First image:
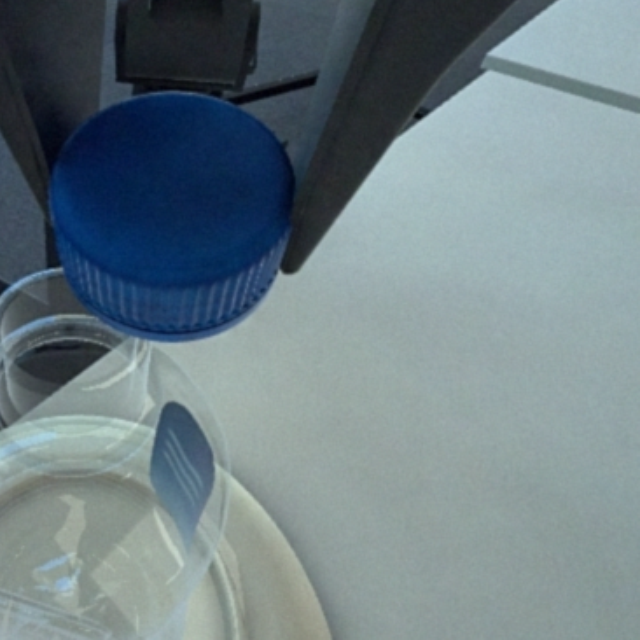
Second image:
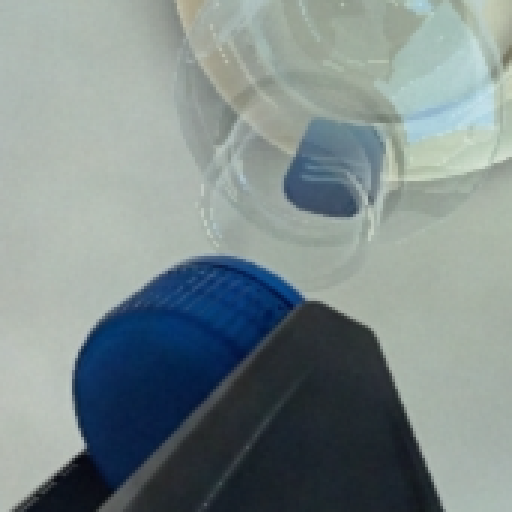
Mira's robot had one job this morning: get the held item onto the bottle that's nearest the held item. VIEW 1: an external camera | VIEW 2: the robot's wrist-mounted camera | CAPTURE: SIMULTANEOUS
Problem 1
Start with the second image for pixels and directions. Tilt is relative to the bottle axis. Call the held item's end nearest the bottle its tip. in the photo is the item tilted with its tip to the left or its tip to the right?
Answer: right
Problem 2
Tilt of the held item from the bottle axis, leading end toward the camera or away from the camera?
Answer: away
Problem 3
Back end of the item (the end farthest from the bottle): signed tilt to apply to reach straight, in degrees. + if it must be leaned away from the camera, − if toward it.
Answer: 8°
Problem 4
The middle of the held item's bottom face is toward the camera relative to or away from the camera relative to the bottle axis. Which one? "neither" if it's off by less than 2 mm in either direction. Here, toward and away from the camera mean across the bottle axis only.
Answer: away
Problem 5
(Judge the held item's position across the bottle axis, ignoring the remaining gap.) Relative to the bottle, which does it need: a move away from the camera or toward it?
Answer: toward
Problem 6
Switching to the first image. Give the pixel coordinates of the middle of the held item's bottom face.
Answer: (167,242)
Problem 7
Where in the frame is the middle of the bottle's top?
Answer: (69,324)
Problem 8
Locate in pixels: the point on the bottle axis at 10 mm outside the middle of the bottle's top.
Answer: (68,279)
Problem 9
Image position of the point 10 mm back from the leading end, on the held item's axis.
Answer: (168,202)
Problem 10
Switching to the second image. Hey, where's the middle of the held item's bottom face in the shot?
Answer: (236,364)
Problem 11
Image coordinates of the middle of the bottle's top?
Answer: (283,219)
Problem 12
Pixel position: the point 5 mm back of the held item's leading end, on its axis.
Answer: (218,384)
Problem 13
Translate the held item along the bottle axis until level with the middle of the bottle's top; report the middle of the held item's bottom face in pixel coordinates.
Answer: (263,295)
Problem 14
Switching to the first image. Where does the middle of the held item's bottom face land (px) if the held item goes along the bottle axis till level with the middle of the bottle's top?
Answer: (158,308)
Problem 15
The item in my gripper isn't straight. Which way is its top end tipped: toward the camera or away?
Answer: Toward the camera.
